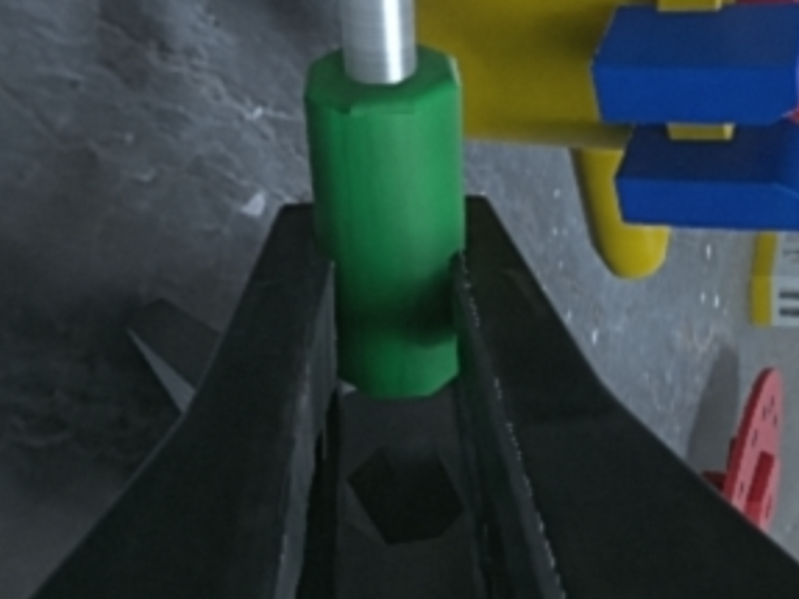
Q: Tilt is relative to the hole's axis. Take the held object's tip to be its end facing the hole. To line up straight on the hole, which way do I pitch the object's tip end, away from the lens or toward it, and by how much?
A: Away from the lens, 4°
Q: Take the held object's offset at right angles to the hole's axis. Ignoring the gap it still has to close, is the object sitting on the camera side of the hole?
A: Yes
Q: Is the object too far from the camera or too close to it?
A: Too close to the camera, by 3.4 mm.
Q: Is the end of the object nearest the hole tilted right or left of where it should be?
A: left
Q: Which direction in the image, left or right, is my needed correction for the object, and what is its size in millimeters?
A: Left, 5.3 mm
